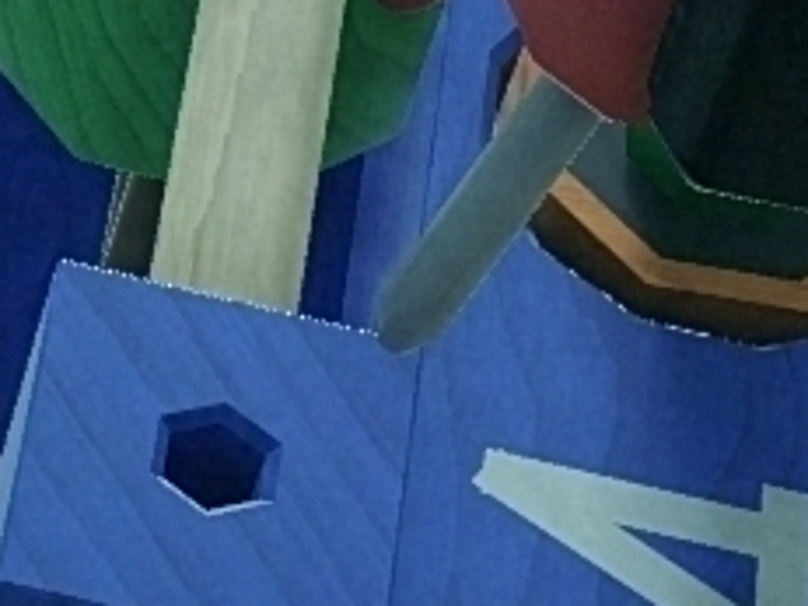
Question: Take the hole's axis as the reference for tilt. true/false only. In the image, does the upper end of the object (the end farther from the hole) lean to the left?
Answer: false
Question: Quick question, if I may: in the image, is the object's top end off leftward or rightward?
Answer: It is off 12.6° rightward.
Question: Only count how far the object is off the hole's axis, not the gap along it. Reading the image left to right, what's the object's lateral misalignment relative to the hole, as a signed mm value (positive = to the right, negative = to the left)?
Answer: +6.9 mm
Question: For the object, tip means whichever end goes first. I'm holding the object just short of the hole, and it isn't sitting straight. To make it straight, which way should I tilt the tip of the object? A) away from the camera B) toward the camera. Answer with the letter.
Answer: A
